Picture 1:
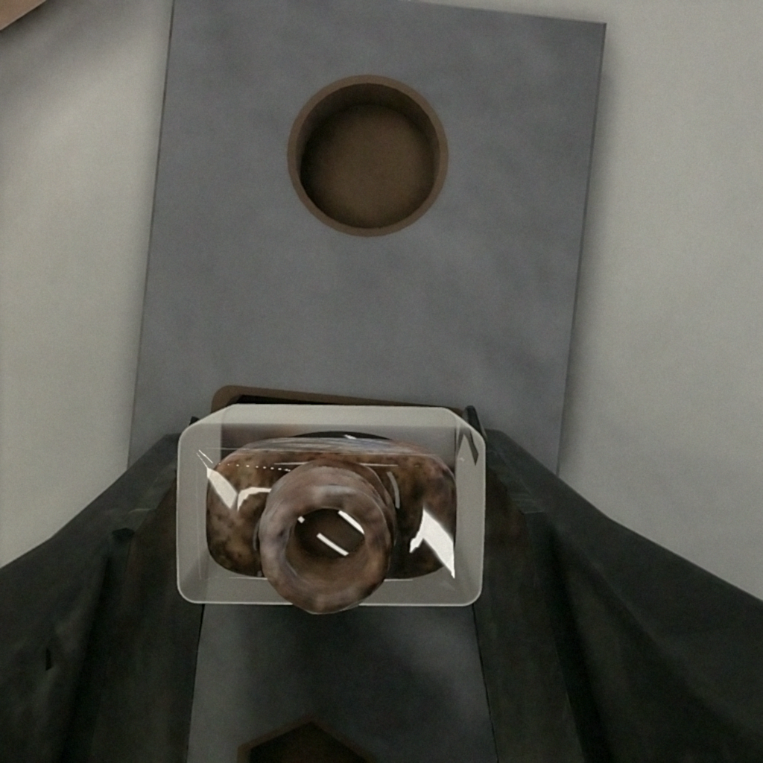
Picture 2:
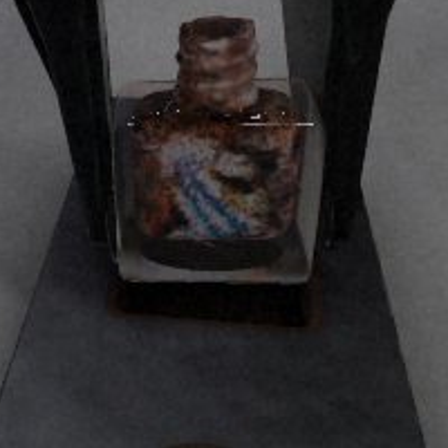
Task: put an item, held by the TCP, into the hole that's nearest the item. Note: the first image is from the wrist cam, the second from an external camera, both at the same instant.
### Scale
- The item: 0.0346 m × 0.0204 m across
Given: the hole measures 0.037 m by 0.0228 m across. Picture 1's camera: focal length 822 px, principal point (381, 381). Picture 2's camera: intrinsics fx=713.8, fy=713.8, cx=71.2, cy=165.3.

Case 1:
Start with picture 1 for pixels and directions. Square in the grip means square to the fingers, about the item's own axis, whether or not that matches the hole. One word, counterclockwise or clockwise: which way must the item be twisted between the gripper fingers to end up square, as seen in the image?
counterclockwise
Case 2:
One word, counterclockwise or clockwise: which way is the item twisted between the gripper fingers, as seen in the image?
clockwise
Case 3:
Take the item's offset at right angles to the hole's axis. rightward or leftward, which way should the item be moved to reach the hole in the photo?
leftward
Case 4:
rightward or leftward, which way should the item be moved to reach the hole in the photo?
leftward
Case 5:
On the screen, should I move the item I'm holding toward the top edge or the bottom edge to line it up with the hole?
bottom
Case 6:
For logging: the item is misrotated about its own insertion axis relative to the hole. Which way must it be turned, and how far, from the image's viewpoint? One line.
clockwise 5 degrees
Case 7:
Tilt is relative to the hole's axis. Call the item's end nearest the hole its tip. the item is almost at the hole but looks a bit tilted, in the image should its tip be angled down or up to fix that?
its tip should be angled down.
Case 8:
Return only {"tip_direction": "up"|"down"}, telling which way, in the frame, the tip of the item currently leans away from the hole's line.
{"tip_direction": "up"}
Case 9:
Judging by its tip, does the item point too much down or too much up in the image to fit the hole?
up
